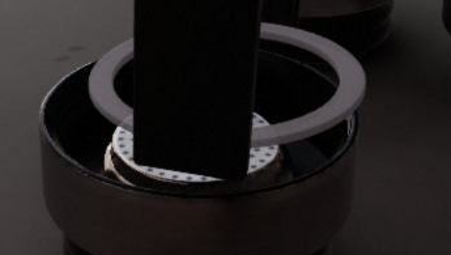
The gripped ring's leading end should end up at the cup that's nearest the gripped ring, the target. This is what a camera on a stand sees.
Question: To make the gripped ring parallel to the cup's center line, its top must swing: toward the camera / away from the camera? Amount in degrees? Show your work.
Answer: If it were straight, the gripped ring would be seen about 63° from end-on
It's seen about 64° from end-on
Its top leans 64 - 63 = 1° away from the camera, so its lower end points toward the camera
=> toward, 1°
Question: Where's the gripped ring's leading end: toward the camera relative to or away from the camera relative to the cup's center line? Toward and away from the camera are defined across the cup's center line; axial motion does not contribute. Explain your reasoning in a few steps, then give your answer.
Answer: Lower end at (224, 82), cup at (196, 110)
Gap along the axis ≈ 4.9 mm
Pushed straight in, it lands at (224, 102)
Its miss has a component of 8.1 px away from the camera
Scale that way ≈ 2.21 px/mm
Offset = 8.1 / 2.21 = 3.7 mm
=> away
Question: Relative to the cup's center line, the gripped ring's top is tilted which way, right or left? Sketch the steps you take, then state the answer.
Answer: Lower end at (224, 82)
10 mm back along its center line: (224, 40)
If it were straight, that would be at (225, 40)
The difference has a component of 1.5 px left
At about 4.77 px/mm, that's 1.5 / 4.77 = 0.3 mm
Its top leans asin(0.3 / 10) = 2° that way, so its lower end points right
=> left
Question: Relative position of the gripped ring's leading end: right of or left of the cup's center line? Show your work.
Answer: Lower end at (224, 82), cup at (196, 110)
Gap along the axis ≈ 4.9 mm
Pushed straight in, it lands at (224, 102)
Its miss has a component of 27.6 px right
Scale that way ≈ 4.66 px/mm
Offset = 27.6 / 4.66 = 5.9 mm
=> right
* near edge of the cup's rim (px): (193, 192)
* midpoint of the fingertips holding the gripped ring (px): (222, 104)
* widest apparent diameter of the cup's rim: 303 px
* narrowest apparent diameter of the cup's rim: 146 px
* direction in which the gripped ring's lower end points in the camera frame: [0.07, 0.90, 0.43]
